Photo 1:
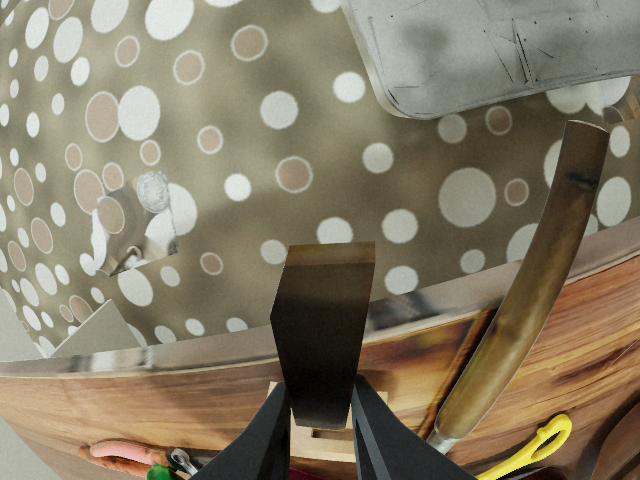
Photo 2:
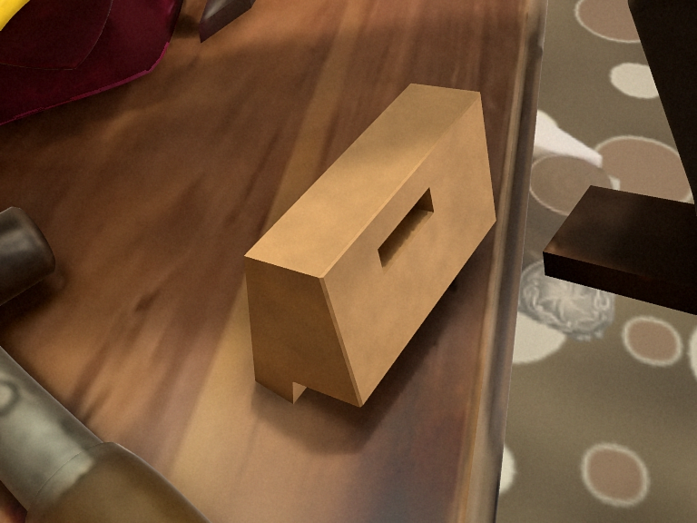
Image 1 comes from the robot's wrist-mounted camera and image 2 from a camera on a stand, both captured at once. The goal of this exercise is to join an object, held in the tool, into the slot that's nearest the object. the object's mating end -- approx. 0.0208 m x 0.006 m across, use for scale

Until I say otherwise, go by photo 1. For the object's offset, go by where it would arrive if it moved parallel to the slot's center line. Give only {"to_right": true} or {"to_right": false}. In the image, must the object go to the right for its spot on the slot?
{"to_right": true}

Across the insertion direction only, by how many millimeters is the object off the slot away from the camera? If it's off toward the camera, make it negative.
-5.2 mm

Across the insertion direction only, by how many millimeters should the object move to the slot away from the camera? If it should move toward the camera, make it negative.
+5.2 mm
